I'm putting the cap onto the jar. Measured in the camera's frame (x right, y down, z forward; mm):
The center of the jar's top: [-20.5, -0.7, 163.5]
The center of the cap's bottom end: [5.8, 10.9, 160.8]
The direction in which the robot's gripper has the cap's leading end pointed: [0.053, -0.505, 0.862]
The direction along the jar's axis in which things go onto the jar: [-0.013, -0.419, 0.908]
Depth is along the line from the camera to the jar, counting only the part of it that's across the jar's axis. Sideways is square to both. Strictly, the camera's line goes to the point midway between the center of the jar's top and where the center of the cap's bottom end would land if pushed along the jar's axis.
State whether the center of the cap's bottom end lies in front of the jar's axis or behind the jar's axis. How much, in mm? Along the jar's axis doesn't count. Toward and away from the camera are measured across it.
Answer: behind, 7 mm
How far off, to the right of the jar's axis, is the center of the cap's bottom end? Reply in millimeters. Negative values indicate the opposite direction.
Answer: 27
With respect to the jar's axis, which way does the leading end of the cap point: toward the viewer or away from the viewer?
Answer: toward
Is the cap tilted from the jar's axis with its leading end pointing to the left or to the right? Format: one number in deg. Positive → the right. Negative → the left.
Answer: 3
